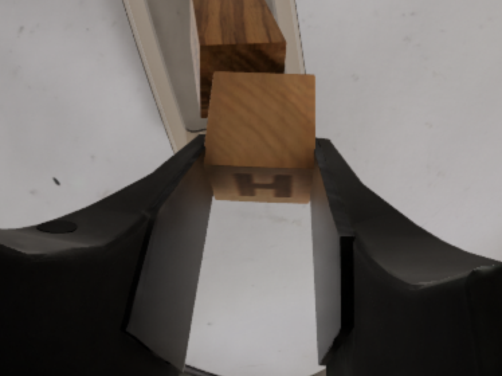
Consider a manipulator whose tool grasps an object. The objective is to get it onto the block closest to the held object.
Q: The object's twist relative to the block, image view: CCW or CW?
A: CCW
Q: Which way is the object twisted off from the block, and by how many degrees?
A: Counterclockwise, 7°
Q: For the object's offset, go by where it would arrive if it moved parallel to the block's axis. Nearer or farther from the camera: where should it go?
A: farther
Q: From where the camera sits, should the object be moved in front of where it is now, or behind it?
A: behind
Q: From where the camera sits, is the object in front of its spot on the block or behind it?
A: in front
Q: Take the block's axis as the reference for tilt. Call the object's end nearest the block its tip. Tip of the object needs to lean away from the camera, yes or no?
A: Yes
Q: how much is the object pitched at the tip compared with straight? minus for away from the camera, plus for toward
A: +23°
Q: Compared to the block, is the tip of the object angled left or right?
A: Right.
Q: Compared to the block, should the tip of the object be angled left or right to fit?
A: Left.
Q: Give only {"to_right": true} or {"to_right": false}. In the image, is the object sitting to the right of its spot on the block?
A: {"to_right": true}
